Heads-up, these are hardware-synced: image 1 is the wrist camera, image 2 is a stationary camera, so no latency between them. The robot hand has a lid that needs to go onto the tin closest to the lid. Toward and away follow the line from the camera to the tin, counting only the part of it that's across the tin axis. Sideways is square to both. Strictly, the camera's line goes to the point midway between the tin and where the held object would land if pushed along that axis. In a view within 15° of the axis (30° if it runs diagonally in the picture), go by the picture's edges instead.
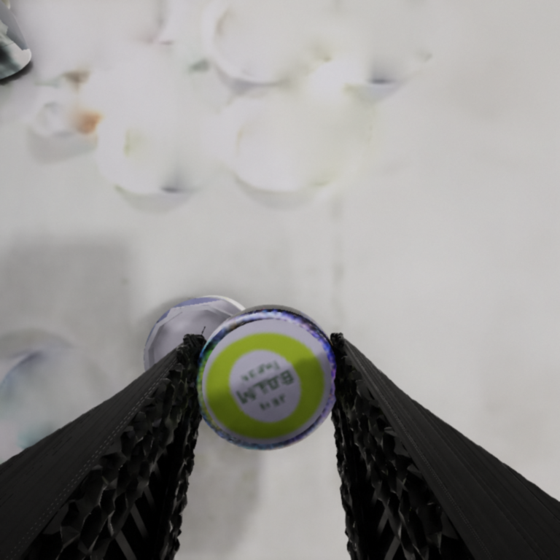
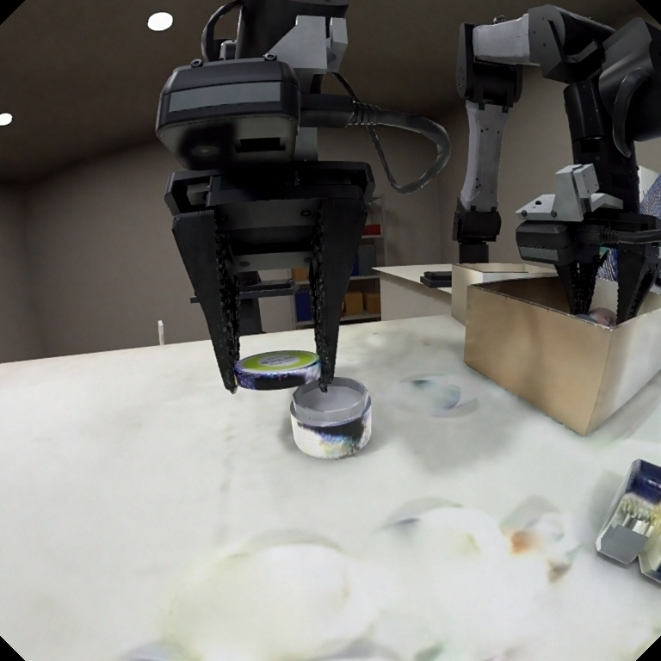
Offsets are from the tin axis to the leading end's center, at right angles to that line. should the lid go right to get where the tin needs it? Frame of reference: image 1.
no
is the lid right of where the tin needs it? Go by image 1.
yes
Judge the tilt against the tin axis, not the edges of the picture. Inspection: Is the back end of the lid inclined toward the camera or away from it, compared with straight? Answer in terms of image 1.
The back end is inclined 7.0° away from the camera.
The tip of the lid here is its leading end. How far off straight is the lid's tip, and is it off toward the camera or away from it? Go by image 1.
7.0°, toward the camera
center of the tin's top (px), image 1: (198, 359)
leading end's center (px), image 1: (267, 373)
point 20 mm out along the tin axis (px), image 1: (182, 377)
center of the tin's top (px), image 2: (329, 392)
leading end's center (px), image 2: (278, 375)
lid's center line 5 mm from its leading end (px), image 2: (277, 364)
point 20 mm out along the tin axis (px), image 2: (326, 352)
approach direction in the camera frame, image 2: [0.07, 0.96, 0.29]
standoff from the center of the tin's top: 11.4 mm
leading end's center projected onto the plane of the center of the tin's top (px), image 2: (282, 397)
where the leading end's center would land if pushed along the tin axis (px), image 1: (266, 363)
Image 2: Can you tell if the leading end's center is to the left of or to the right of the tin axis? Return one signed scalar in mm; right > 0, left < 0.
-22.5
